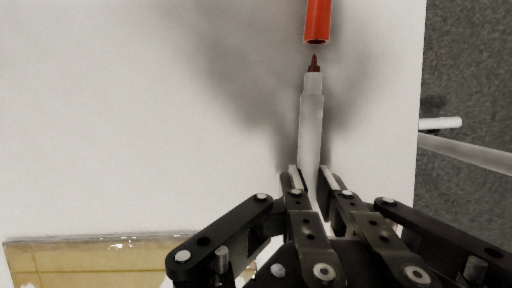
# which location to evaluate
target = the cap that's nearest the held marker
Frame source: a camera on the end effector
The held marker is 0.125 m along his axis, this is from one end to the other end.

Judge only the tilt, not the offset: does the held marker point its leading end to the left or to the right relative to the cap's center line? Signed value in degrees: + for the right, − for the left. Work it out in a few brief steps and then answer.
Leading end at (314, 53)
50 mm back along its center line: (310, 131)
If it were straight, that would be at (308, 130)
The difference has a component of 1.8 px to the right
At about 1.5 px/mm, that's 1.8 / 1.5 = 1.2 mm
Its rear end leans asin(1.2 / 50) = 1° that way, so its leading end points to the left
Answer: -1
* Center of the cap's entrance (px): (316, 41)
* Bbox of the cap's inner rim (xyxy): [306, 39, 325, 44]
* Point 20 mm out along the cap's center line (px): (313, 74)
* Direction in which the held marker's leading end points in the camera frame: [0.02, -0.99, -0.17]
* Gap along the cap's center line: 7.0 mm
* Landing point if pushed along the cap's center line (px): (315, 41)
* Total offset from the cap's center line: 0.3 mm
